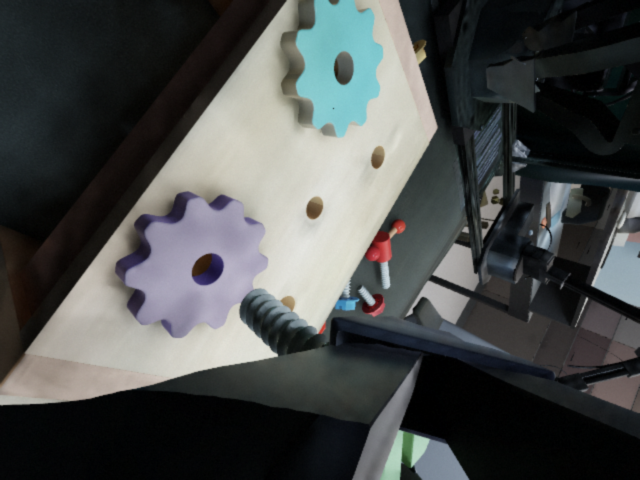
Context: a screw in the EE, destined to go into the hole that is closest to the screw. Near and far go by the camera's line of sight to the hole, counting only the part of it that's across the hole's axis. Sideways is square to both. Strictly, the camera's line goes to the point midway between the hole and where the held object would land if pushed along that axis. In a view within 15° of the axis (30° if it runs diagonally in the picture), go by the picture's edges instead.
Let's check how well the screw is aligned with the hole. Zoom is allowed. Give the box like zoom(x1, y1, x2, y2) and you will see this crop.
zoom(160, 190, 360, 390)
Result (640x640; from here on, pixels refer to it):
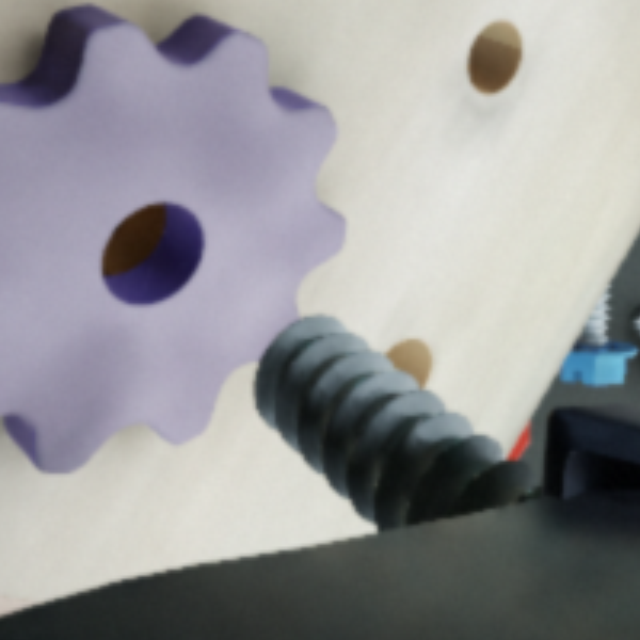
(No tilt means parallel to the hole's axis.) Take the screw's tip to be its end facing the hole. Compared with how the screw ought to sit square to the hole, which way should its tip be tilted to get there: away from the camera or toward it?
Toward it
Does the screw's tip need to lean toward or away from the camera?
It needs to lean toward the camera.
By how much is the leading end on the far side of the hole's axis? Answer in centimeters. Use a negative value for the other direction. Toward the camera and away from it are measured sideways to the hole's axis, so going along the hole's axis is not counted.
0.31
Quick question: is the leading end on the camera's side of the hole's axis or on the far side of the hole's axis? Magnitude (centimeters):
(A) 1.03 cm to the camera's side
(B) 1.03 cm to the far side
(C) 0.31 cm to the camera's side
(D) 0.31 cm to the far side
D
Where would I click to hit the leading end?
[299, 359]
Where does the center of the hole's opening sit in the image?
[155, 254]
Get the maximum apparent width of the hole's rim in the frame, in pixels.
113
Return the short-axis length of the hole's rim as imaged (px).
89
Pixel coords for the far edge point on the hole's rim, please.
[189, 280]
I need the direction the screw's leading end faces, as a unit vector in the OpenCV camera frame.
[-0.65, -0.30, 0.70]
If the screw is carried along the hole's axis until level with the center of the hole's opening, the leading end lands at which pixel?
[174, 267]
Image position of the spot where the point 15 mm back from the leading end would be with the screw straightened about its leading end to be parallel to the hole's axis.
[397, 431]
